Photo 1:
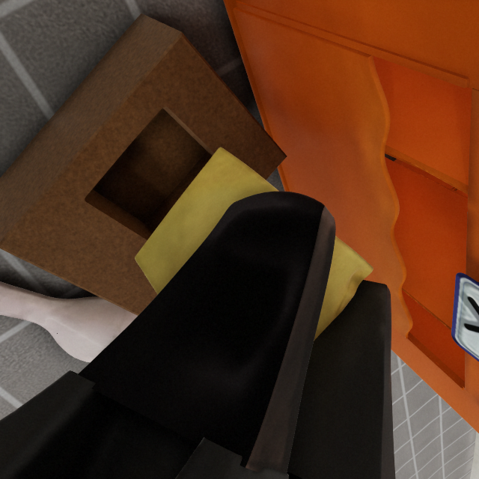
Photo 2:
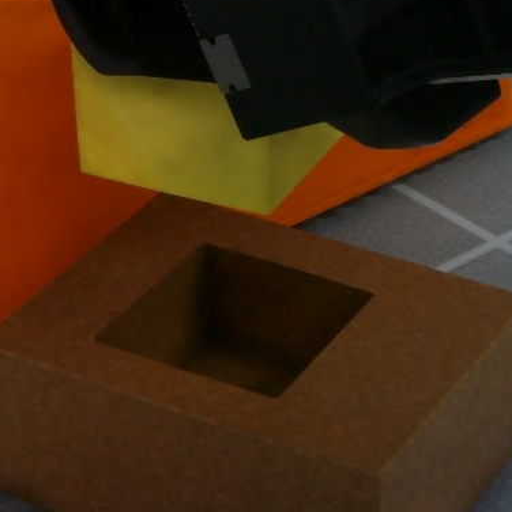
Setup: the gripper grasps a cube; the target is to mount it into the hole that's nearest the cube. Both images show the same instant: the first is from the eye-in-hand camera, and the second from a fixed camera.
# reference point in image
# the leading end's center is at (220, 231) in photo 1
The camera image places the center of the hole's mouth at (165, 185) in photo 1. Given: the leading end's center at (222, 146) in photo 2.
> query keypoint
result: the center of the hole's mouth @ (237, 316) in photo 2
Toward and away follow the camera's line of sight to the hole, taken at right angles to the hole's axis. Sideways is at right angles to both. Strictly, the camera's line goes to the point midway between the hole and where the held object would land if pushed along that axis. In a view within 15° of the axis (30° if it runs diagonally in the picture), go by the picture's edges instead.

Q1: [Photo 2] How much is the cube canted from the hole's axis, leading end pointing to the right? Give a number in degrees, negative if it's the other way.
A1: 1
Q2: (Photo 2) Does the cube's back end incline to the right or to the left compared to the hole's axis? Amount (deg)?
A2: Left, 1°
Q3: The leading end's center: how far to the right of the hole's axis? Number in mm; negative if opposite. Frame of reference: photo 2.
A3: -1.9
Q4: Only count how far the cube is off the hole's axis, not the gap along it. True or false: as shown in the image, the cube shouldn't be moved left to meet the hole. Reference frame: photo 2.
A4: True
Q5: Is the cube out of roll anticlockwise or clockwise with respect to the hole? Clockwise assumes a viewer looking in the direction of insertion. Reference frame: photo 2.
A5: Anticlockwise
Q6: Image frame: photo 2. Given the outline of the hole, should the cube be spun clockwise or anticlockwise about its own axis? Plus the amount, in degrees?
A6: Clockwise, 4°
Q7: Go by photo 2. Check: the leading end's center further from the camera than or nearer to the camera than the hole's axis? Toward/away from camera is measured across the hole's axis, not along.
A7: Further
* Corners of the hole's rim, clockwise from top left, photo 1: (164, 104), (236, 173), (165, 253), (82, 199)
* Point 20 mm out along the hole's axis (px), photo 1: (193, 214)
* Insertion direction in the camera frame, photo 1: [-0.50, -0.49, 0.71]
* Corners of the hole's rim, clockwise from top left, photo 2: (91, 340), (204, 241), (379, 293), (275, 400)
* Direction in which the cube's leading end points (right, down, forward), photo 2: [-0.01, 0.85, 0.53]
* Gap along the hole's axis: 33.1 mm
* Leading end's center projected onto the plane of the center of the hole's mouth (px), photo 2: (226, 313)
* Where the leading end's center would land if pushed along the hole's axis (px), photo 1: (169, 180)
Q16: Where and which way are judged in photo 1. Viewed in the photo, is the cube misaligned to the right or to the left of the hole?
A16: Right
